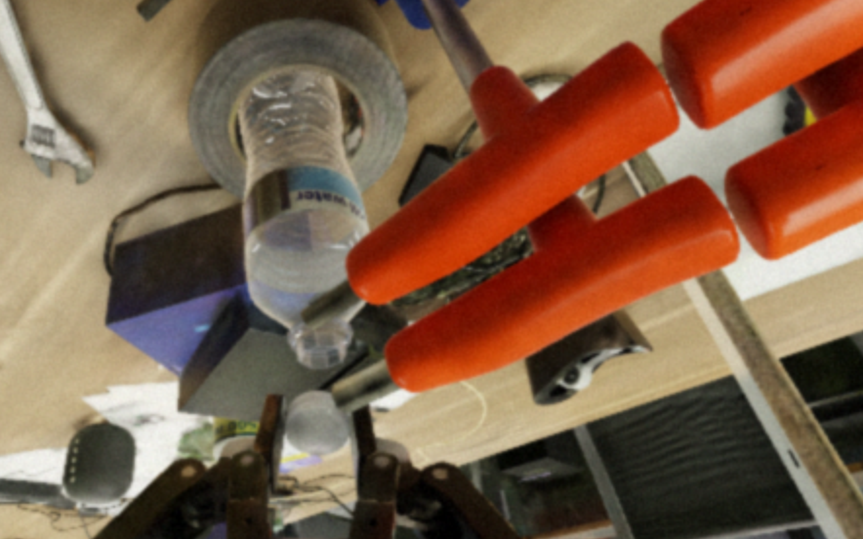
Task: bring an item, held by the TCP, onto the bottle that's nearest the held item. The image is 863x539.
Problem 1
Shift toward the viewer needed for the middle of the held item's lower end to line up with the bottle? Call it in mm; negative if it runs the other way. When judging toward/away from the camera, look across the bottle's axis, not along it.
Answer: 1.8
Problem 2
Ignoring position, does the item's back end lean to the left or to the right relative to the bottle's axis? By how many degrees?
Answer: Left, 5°
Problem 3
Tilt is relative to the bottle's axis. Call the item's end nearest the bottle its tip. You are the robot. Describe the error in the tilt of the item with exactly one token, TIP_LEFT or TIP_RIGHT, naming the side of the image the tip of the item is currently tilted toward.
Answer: TIP_RIGHT
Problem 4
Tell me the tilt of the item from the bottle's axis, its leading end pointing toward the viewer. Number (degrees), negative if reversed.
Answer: -27
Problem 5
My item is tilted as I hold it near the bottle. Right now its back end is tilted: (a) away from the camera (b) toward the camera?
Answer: b
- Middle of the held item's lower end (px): (318, 416)
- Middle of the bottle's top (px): (322, 357)
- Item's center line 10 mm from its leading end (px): (317, 432)
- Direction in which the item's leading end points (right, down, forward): [0.00, -0.56, 0.83]
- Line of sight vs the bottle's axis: 61°
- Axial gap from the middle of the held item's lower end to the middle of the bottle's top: 26.7 mm
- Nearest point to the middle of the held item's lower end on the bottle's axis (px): (328, 413)
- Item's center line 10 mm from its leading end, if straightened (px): (320, 438)
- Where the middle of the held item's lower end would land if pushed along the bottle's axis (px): (312, 360)
